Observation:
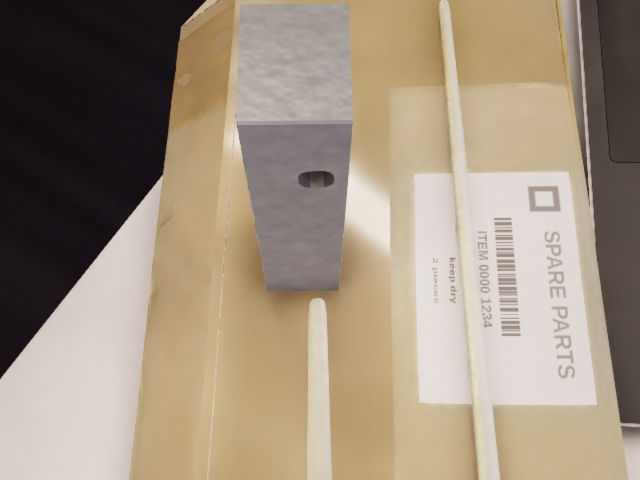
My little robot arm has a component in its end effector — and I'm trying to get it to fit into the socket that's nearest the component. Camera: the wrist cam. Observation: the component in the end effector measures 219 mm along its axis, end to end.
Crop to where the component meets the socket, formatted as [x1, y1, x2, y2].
[110, 60, 470, 420]
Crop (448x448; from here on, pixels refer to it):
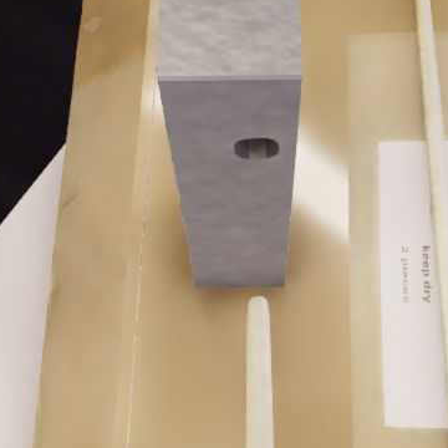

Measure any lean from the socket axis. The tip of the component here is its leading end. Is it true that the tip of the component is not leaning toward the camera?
Yes

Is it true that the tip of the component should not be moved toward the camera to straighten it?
No

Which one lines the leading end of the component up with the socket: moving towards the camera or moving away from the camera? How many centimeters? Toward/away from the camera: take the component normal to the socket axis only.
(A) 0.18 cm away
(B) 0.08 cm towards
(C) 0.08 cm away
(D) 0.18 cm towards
A

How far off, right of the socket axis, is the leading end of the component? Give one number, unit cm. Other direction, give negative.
-0.01

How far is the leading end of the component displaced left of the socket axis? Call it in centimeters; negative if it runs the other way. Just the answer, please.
0.01
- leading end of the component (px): [258, 299]
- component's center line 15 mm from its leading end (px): [259, 380]
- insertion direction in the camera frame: [-0.02, -0.91, 0.41]
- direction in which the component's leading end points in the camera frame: [-0.01, -0.78, 0.63]
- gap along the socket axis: 2.92 cm
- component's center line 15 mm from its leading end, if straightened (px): [259, 389]
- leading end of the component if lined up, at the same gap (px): [258, 303]
